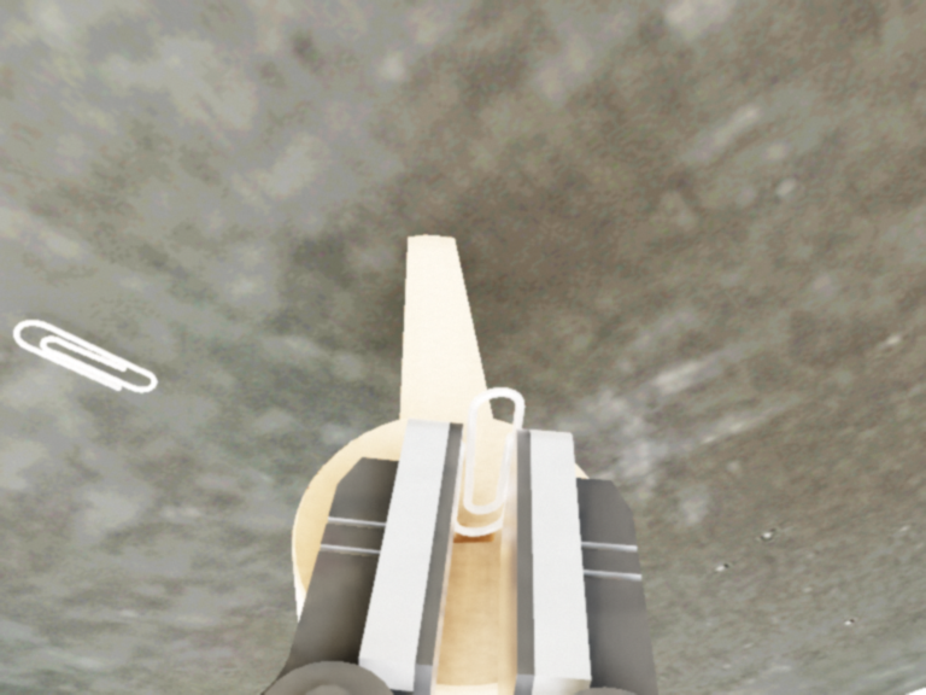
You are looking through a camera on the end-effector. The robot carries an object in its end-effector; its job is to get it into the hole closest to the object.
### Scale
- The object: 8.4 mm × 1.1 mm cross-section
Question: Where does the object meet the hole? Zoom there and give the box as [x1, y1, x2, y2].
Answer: [350, 360, 580, 590]
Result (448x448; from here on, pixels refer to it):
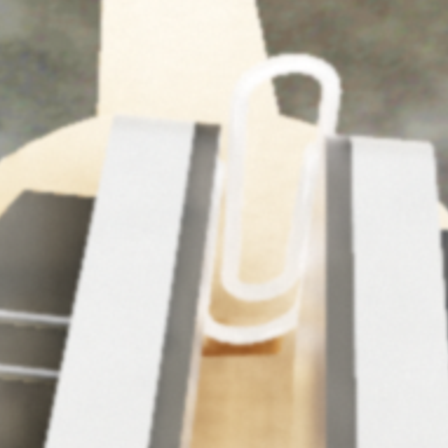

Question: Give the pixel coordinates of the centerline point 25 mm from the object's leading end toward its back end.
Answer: [276, 104]

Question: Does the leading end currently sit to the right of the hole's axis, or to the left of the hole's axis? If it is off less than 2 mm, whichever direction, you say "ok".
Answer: Right

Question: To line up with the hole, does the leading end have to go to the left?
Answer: Yes

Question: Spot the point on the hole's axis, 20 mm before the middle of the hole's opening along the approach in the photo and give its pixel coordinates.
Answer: [231, 155]

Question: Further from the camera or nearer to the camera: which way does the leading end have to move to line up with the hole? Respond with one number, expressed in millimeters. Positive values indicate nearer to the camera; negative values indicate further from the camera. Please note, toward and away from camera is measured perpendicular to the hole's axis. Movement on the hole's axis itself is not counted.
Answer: -0.3

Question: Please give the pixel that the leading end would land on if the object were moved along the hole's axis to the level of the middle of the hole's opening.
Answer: [248, 346]

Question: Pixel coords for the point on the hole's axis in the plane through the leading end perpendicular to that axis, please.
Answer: [209, 330]

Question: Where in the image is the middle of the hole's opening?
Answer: [208, 337]

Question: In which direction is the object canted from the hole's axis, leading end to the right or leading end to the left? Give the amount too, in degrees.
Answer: Right, 1°

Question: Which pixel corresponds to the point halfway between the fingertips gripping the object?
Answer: [255, 312]

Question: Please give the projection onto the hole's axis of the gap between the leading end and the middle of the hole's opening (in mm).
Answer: 0.8 mm

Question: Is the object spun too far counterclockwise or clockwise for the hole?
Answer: Counterclockwise

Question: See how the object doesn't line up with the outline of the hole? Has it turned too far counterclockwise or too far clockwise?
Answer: counterclockwise

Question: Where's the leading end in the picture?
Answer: [249, 339]

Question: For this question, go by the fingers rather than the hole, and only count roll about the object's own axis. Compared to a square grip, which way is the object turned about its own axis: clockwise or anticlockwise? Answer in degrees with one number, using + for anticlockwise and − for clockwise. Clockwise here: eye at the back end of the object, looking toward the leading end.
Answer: 13

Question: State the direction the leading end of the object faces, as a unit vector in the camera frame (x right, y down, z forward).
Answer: [-0.06, 0.71, 0.70]

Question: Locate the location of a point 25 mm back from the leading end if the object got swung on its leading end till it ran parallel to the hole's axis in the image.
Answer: [285, 103]

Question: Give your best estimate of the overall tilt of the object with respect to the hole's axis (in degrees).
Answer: 1°
